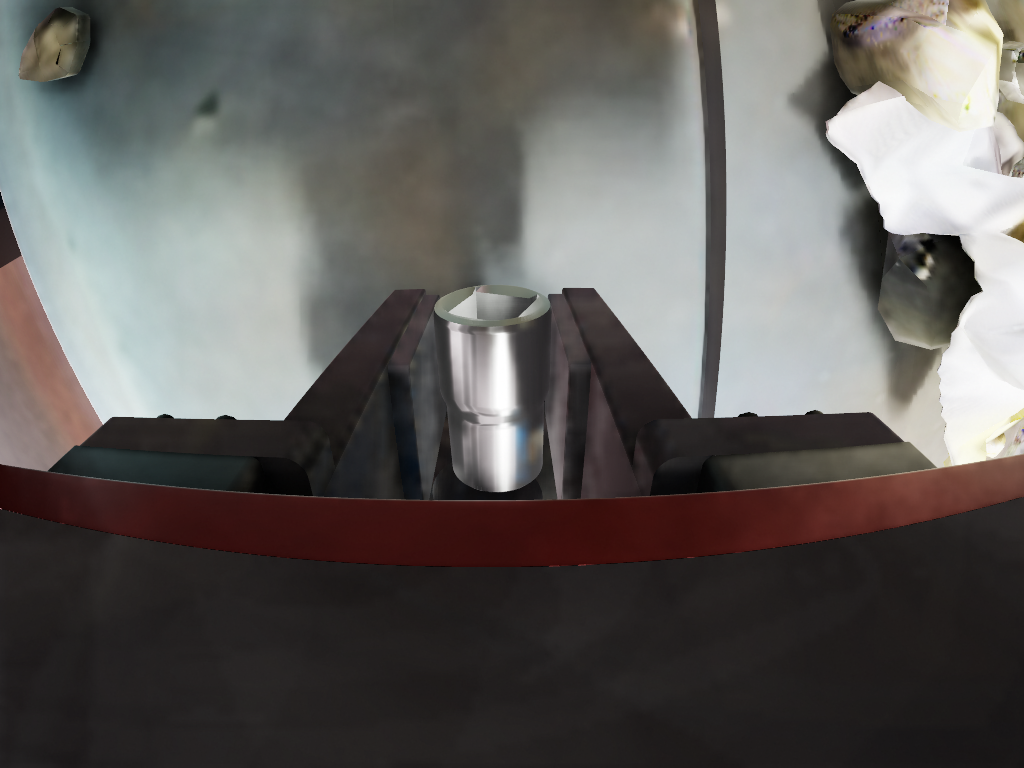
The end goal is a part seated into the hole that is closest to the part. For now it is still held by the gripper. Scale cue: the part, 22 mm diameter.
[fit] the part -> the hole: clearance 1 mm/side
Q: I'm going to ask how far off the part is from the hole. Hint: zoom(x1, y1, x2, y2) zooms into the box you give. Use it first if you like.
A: zoom(370, 280, 720, 630)
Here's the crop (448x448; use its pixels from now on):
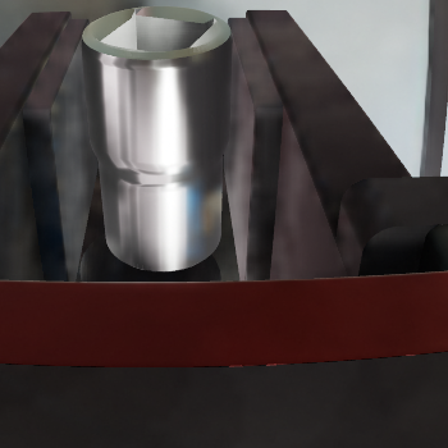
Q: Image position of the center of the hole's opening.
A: (151, 271)
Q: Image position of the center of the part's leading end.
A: (163, 236)
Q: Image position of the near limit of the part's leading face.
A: (157, 274)
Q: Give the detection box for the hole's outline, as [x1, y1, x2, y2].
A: [79, 224, 220, 326]
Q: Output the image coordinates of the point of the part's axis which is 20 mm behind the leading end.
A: (159, 136)
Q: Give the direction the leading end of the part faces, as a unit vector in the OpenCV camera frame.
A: [0.01, 0.87, 0.49]
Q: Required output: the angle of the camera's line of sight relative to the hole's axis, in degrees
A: 45°
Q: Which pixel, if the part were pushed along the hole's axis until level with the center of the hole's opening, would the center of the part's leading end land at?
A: (161, 250)
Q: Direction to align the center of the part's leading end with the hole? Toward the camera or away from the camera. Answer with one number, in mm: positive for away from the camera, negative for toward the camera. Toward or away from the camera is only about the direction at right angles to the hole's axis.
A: -5.7
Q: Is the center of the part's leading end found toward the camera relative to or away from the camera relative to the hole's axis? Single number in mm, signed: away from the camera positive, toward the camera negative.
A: 5.7
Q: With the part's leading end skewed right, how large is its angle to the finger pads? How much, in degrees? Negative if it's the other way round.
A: 1
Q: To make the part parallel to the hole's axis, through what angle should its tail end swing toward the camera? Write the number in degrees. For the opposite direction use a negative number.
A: 3
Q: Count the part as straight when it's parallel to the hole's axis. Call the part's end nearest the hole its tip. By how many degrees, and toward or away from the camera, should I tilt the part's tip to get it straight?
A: 3 degrees, away from the camera.
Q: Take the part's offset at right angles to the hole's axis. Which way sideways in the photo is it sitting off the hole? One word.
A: right
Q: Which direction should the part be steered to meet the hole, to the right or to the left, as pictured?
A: It should be steered to the left.
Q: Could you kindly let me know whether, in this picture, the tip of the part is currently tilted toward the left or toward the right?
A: The tip is tilted toward the right.
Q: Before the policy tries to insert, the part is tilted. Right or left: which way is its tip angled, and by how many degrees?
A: Right, 8 degrees
